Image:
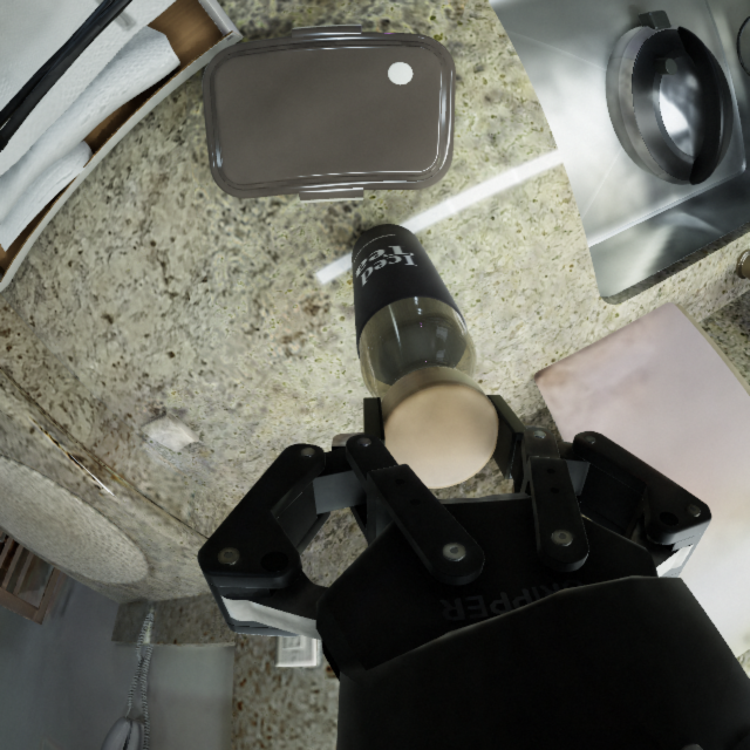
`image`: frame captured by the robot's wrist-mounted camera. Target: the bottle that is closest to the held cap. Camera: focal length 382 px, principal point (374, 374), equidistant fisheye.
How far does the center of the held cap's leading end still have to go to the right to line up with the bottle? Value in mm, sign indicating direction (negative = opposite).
+0.6

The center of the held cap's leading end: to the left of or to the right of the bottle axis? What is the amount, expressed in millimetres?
left, 0.6 mm

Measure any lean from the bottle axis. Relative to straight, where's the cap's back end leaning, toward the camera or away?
It's leaning toward the camera.

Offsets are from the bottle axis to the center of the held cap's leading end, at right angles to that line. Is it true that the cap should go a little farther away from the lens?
Yes

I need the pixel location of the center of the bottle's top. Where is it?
(428, 398)

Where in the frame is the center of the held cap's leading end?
(432, 417)

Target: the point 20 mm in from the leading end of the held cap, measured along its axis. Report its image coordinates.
(441, 439)

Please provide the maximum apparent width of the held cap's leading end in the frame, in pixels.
111 px

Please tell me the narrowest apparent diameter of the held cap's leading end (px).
96 px

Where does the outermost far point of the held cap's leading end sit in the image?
(445, 461)

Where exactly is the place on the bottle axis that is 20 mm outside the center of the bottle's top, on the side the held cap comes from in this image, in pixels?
(436, 425)

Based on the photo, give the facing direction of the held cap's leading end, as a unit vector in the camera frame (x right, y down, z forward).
[-0.04, -0.34, 0.94]

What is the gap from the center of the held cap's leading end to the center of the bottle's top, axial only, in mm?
23.7 mm

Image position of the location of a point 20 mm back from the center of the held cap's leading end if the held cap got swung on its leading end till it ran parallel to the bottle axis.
(441, 450)

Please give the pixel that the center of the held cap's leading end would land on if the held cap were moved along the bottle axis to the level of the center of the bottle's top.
(423, 385)
